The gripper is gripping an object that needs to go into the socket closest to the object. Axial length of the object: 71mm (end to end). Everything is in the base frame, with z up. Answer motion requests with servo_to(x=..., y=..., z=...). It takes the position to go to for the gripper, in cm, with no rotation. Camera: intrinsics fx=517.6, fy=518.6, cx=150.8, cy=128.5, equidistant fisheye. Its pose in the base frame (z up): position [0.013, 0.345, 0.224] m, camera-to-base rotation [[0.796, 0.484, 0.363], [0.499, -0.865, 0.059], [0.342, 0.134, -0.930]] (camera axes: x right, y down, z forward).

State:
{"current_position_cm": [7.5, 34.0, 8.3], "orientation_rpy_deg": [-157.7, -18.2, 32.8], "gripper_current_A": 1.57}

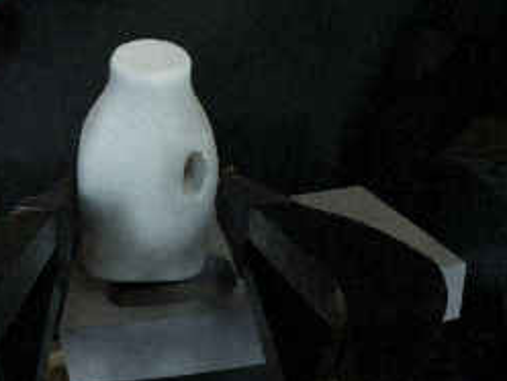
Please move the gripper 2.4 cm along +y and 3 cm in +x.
servo_to(x=10.5, y=36.4, z=8.3)
